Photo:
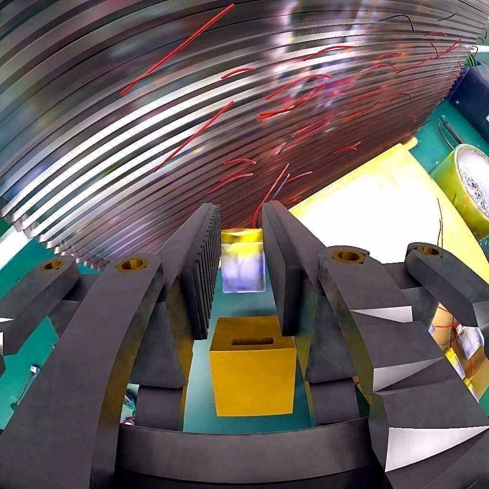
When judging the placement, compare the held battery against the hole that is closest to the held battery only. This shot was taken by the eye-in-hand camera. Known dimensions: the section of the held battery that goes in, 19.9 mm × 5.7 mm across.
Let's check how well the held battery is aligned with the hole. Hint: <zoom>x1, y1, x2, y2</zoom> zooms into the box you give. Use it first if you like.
<zoom>110, 120, 410, 420</zoom>
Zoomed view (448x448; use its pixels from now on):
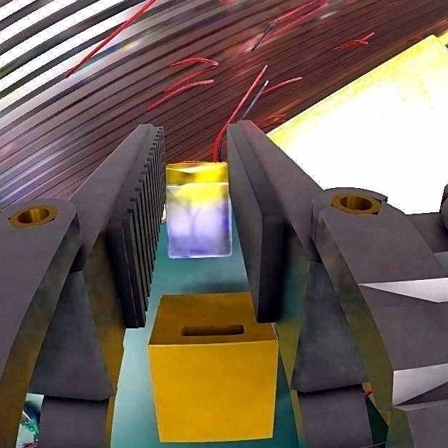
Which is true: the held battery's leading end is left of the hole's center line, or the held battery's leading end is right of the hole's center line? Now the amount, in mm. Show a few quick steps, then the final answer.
Leading end at [200, 255], hole at [212, 330]
Gap along the axis ≈ 28.1 mm
Pushed straight in, it lands at [203, 333]
Its miss has a component of 9.2 px left
Scale that way ≈ 2.95 px/mm
Offset = 9.2 / 2.95 = 3.1 mm
So: left, 3.1 mm
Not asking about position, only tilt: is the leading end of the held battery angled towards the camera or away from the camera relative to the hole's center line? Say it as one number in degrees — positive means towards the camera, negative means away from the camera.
0
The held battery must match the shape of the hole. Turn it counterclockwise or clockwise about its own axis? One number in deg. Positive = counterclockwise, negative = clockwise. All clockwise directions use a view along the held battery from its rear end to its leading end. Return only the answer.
+1
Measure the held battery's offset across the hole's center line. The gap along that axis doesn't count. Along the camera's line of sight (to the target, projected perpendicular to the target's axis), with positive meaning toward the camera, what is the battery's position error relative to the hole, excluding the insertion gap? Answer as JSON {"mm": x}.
{"mm": 1.7}
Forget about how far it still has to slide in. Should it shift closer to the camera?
No
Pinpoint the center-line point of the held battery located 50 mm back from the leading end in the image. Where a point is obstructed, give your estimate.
[193, 94]
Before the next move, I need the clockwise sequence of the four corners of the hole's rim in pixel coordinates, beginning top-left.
[181, 326], [242, 324], [244, 334], [180, 336]
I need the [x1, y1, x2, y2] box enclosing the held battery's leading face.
[167, 252, 232, 259]
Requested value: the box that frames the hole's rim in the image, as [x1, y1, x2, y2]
[180, 324, 244, 336]
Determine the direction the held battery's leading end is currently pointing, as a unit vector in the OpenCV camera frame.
[0.04, 0.99, 0.11]
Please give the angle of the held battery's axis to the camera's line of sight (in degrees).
73 deg
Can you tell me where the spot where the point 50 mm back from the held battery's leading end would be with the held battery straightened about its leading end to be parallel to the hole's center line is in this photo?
[193, 94]
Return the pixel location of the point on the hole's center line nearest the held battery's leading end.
[209, 253]
